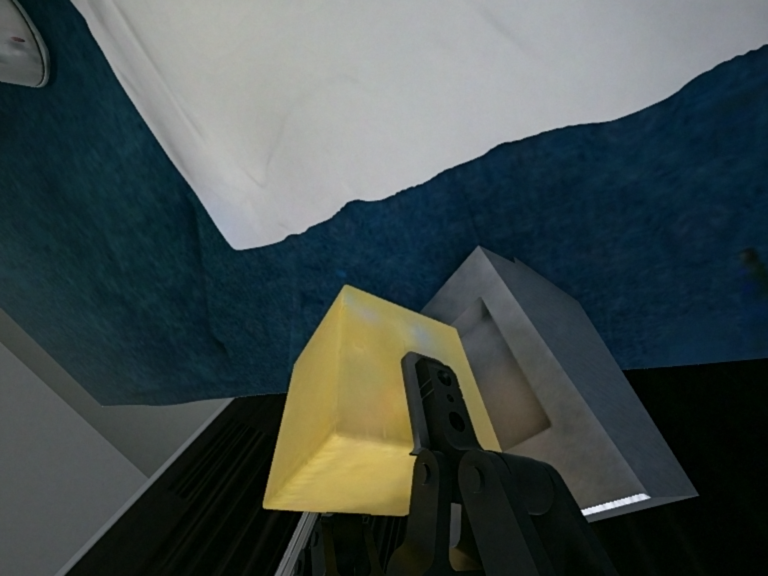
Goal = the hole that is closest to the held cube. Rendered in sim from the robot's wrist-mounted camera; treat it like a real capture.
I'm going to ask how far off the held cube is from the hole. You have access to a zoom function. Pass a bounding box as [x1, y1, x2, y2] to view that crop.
[240, 136, 680, 576]
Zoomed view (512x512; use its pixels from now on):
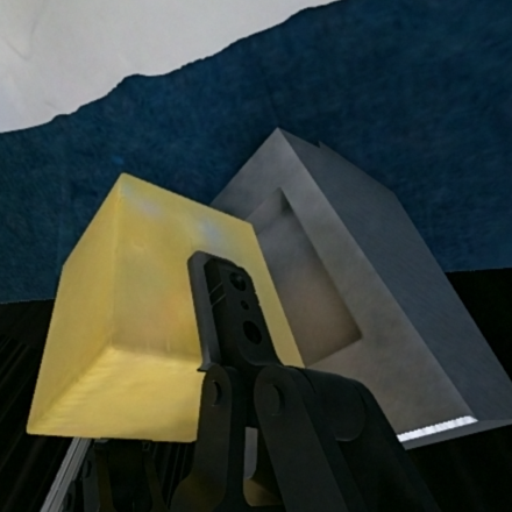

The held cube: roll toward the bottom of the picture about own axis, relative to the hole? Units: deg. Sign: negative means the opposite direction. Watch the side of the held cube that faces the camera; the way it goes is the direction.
-2

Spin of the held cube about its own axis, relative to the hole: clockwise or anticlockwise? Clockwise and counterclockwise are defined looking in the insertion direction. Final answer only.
anticlockwise

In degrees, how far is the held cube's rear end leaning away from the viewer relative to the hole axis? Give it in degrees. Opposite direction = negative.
1

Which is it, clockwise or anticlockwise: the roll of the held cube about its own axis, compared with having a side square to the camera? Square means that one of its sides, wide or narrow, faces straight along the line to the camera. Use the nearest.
anticlockwise

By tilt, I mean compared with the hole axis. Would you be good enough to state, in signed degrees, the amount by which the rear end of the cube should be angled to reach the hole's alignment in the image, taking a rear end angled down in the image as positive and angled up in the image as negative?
+5°

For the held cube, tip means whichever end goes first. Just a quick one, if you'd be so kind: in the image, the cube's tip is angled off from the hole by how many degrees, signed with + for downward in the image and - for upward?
+5°

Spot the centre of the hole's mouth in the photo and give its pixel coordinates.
(256, 290)

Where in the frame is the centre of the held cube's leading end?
(224, 326)

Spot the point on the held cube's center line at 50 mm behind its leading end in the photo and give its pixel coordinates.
(126, 302)

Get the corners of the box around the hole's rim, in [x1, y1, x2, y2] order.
[199, 185, 365, 405]

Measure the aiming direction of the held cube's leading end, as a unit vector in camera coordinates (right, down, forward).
[0.85, 0.37, 0.37]

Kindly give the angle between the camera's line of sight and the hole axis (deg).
46 degrees

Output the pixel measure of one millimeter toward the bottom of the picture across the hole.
2.1

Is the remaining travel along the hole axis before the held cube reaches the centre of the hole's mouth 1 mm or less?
no

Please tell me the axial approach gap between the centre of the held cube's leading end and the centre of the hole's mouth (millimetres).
15.8 mm

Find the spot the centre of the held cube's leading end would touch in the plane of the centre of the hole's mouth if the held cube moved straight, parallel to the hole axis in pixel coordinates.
(250, 329)
